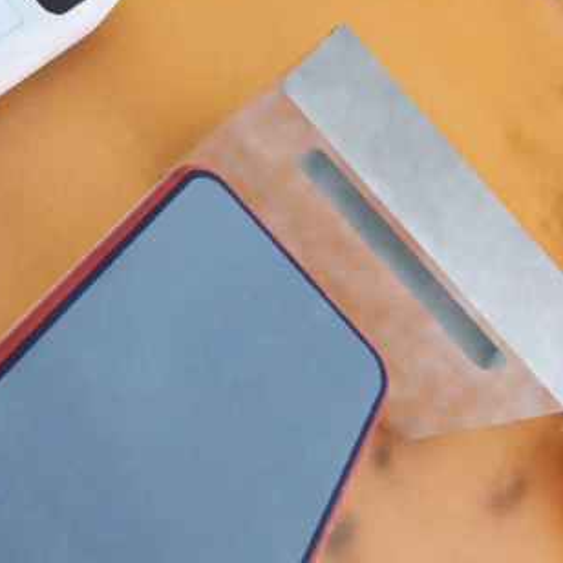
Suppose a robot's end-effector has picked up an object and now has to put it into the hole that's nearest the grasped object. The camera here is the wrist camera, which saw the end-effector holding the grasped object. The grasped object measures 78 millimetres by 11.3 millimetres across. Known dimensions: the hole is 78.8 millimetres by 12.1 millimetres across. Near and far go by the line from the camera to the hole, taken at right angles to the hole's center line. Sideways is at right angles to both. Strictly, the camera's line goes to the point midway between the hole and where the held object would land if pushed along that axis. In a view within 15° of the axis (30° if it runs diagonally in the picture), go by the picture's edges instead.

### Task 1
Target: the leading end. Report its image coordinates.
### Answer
[290, 269]
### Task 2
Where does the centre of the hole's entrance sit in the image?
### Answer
[402, 262]
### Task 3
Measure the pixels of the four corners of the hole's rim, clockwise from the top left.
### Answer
[293, 160], [317, 144], [511, 363], [480, 371]
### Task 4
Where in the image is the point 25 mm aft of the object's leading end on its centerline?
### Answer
[248, 330]
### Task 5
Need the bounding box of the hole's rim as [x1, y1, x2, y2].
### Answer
[293, 144, 511, 371]
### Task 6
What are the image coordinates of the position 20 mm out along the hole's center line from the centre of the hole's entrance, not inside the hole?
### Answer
[366, 313]
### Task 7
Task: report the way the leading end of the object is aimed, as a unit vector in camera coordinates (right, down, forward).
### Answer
[0.38, -0.44, 0.81]
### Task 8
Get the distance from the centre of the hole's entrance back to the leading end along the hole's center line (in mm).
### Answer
23.8
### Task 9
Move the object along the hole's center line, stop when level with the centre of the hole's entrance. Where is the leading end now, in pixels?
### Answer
[337, 211]
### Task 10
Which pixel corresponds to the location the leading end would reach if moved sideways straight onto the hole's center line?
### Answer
[359, 323]
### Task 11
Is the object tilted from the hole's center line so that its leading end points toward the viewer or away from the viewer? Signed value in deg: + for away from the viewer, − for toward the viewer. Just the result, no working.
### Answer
14
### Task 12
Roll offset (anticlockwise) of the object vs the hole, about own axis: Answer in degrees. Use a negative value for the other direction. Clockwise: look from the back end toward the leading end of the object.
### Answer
0
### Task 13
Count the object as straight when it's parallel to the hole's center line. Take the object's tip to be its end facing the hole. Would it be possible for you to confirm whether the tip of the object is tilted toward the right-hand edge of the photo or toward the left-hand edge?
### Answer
It is tilted toward the left-hand edge.
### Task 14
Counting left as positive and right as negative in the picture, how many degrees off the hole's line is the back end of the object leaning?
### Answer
-4°
